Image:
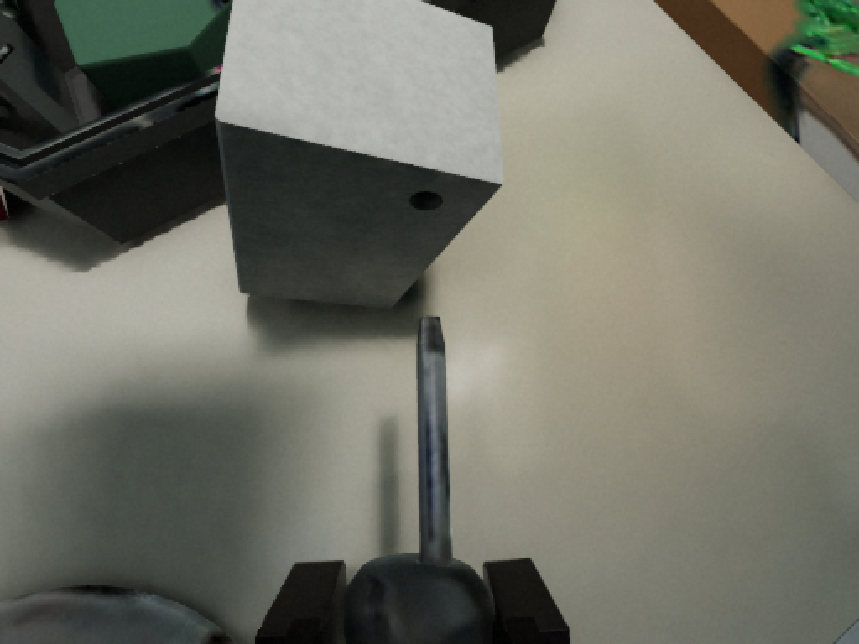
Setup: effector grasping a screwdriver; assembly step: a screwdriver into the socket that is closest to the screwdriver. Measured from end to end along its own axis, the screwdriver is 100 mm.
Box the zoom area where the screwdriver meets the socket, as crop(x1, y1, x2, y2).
crop(310, 160, 680, 530)
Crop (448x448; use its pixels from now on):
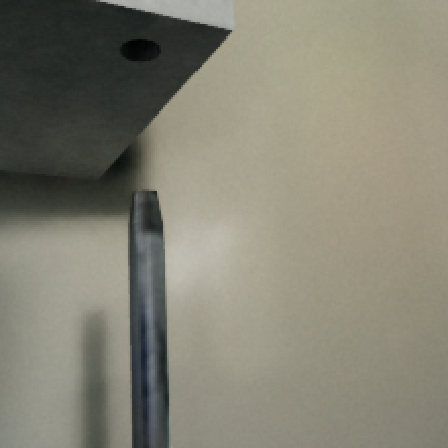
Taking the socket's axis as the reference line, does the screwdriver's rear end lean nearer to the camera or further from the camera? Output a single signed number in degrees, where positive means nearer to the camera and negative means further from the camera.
-3.1
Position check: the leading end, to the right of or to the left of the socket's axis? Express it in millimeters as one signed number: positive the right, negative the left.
0.4
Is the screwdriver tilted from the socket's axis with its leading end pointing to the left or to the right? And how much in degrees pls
0.3° right
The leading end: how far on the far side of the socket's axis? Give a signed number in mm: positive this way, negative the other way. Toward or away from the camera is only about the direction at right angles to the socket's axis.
2.5
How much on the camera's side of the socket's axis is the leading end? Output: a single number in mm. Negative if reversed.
-2.5
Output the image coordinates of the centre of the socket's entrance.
(140, 50)
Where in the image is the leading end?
(145, 190)
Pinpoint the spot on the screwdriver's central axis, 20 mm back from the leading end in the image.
(147, 330)
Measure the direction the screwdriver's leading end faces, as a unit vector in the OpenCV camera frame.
[-0.01, -0.97, 0.23]
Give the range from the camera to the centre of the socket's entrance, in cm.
8.3 cm
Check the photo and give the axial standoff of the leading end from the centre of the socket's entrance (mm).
22.0
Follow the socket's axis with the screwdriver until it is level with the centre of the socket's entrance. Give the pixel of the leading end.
(143, 59)
